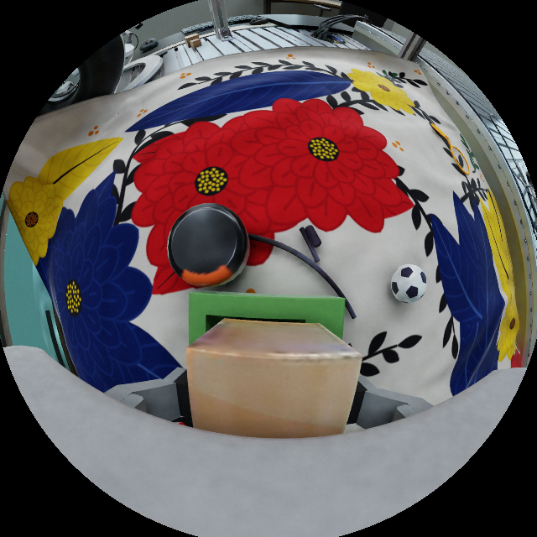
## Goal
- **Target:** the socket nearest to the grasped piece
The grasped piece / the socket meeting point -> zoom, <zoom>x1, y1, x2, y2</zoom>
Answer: <zoom>120, 240, 370, 490</zoom>
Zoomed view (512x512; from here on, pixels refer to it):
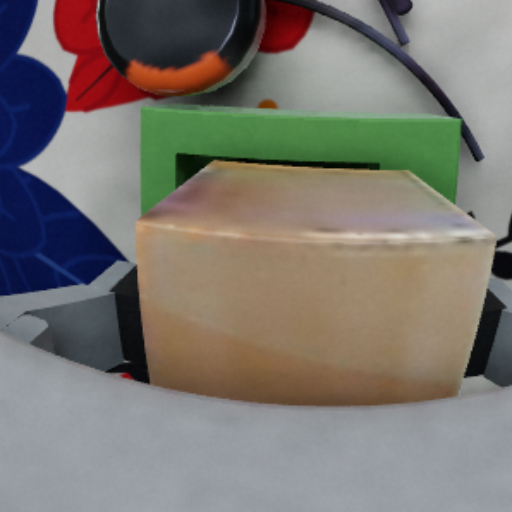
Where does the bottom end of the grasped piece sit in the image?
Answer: [306, 258]
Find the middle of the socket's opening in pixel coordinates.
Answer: [273, 255]
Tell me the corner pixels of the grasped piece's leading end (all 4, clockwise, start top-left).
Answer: [213, 159], [409, 170], [388, 333], [212, 325]
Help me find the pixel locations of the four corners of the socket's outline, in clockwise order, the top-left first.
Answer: [175, 152], [380, 162], [364, 335], [182, 324]
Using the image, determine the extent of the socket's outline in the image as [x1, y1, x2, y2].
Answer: [175, 152, 380, 335]
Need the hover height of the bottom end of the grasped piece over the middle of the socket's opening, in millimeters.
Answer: 3.1 mm
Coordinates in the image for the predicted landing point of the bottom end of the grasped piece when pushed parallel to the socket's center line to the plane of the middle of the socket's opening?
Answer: [305, 254]
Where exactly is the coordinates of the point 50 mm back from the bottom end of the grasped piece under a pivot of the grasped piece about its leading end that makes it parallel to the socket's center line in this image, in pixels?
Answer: [310, 358]
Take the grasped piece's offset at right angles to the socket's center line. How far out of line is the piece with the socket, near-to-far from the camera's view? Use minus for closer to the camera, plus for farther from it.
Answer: -1.1 mm
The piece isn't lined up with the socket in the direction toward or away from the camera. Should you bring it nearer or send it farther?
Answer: Farther
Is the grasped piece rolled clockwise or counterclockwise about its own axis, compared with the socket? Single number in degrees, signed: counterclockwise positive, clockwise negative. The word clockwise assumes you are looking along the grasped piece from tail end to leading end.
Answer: -1
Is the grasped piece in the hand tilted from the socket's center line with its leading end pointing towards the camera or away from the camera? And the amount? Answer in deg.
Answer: 0°
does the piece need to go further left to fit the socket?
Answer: yes
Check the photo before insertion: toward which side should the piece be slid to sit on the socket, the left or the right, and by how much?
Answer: The left, 10.0 mm
